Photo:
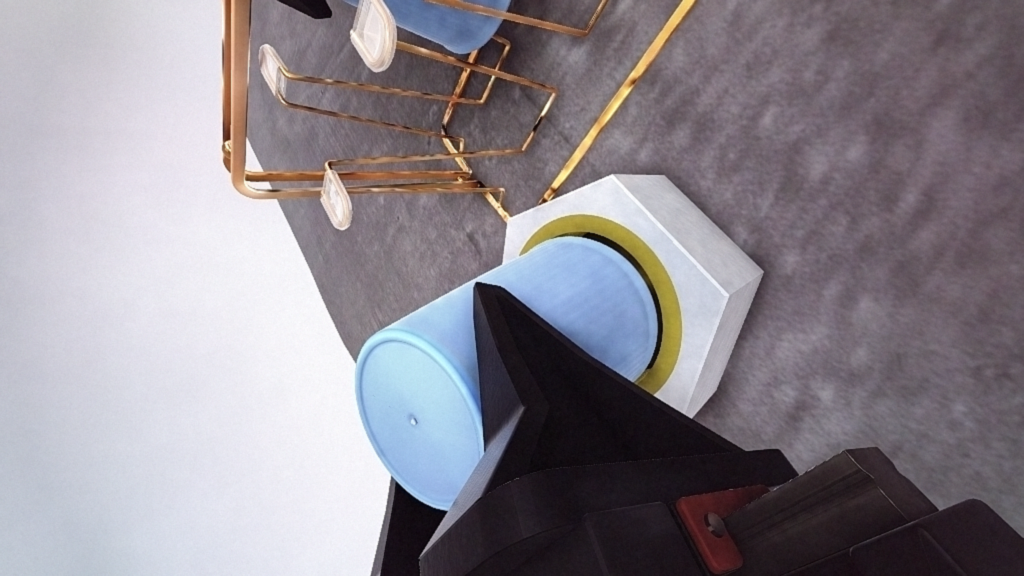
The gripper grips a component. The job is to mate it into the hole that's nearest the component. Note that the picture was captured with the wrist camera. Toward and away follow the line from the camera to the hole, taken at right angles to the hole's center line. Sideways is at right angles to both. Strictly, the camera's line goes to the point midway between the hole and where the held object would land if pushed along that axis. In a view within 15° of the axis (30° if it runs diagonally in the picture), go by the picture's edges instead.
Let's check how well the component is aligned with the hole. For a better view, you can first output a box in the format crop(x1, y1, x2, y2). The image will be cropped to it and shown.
crop(260, 96, 740, 576)
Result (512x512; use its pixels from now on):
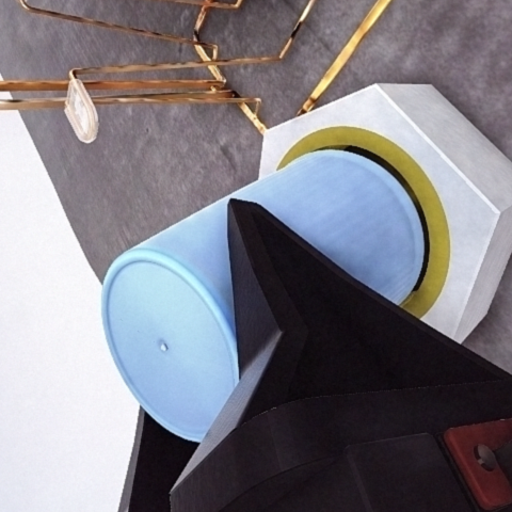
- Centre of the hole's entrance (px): (342, 233)
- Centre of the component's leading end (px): (334, 236)
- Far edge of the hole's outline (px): (287, 256)
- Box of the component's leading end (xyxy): [263, 150, 424, 318]
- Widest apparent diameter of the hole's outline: 179 px
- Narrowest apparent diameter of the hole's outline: 143 px
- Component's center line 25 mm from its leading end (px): (309, 253)
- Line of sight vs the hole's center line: 38°
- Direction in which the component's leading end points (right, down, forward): [0.56, -0.22, 0.80]
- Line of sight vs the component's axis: 31°
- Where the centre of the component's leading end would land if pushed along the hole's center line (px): (343, 233)
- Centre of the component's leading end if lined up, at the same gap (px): (333, 236)
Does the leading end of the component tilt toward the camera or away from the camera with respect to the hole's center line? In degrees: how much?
9° away
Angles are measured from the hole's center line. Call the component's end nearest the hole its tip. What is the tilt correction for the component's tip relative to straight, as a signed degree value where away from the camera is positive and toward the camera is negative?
-9°
